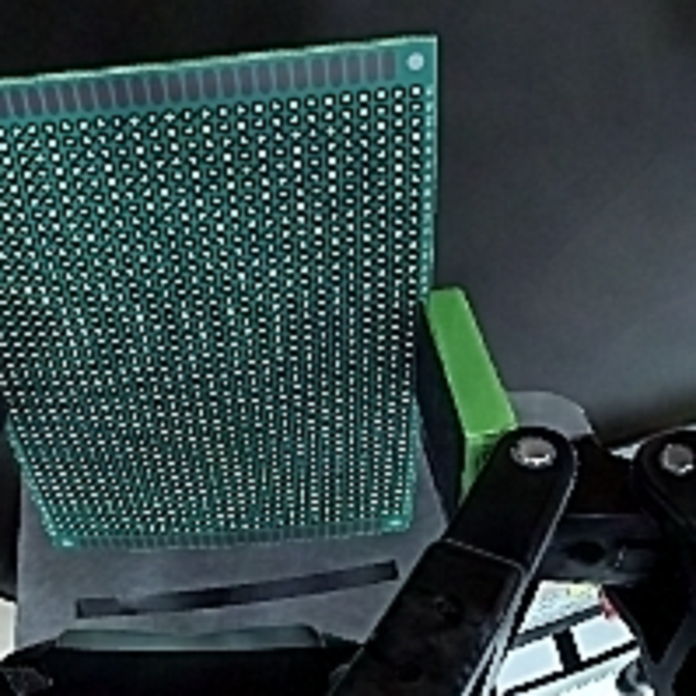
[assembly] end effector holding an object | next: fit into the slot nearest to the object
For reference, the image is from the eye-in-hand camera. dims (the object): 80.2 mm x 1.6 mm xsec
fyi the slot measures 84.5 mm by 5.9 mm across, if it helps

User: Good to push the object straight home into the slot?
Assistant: No. Swing the object's back end 7.8 degrees towards the camera, pivoting on its leading end. Turn it 5.0 degrees counterclockwise, as seen from its back end. Then guide it straight in.
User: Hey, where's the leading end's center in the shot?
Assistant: (230, 543)
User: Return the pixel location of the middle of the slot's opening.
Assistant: (237, 595)
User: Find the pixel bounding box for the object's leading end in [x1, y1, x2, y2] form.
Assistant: [56, 523, 408, 550]
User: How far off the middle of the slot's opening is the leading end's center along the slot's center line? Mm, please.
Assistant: Unclear from this far: about 28 to 53 mm. A closer look would help.
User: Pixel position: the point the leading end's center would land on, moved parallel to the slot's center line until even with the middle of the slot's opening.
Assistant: (237, 595)
